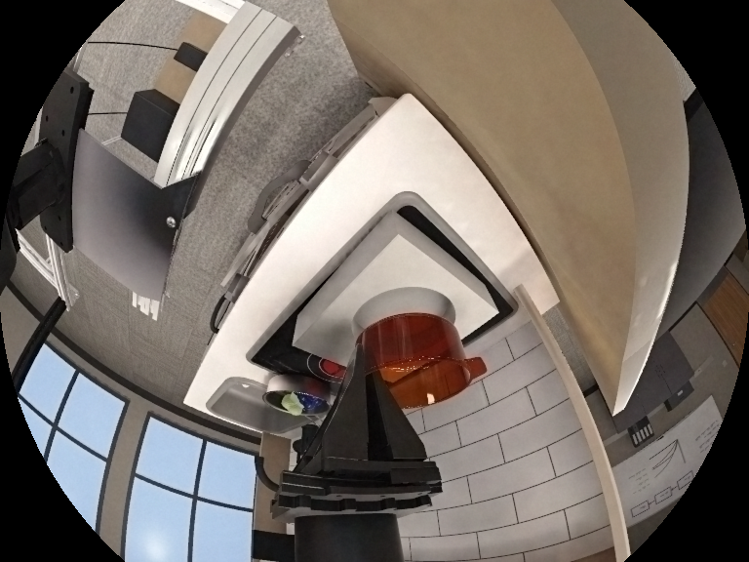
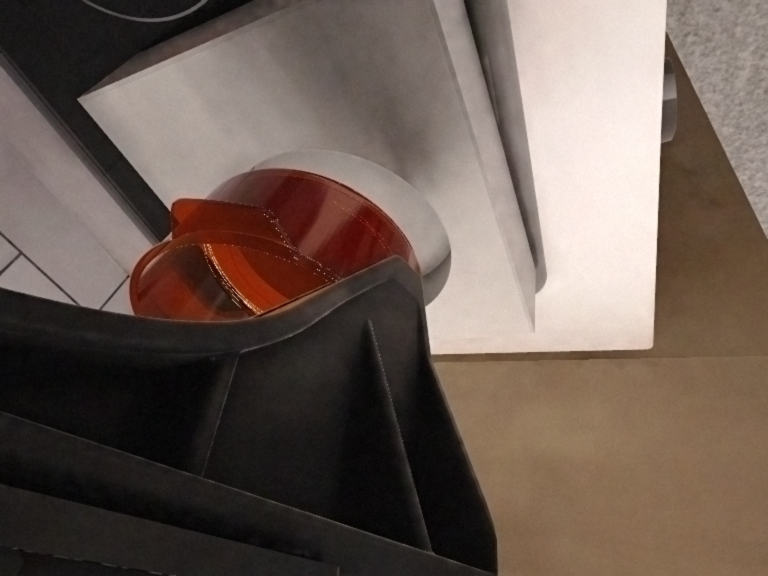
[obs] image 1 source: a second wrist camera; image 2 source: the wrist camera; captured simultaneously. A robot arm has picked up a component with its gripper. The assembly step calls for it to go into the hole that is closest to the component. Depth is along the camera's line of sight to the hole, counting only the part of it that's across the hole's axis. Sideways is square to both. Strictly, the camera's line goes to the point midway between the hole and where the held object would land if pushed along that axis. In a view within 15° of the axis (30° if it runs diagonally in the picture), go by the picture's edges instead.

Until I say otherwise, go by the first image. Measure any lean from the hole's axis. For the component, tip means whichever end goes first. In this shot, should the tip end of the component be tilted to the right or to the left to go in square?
It should be tilted to the left.
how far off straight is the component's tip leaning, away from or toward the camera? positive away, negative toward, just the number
-2°
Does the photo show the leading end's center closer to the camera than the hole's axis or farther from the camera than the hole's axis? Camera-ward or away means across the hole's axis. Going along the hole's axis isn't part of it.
Farther
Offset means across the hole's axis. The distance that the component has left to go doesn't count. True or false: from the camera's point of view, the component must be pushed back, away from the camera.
False
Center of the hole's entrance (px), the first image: (404, 326)
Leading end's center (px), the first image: (407, 343)
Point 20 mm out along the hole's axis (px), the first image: (408, 347)
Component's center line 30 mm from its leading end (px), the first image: (411, 378)
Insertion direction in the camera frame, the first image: [-0.06, -0.64, 0.76]
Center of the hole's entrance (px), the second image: (338, 249)
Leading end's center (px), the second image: (311, 266)
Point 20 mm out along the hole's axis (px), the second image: (322, 289)
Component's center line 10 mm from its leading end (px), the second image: (300, 285)
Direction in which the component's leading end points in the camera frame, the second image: [0.24, -0.69, 0.69]
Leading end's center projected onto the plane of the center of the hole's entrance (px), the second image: (321, 242)
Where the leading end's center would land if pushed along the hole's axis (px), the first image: (405, 331)
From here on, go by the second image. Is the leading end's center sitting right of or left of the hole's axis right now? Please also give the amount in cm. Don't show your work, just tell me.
Left, 0.66 cm
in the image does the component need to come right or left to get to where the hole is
right
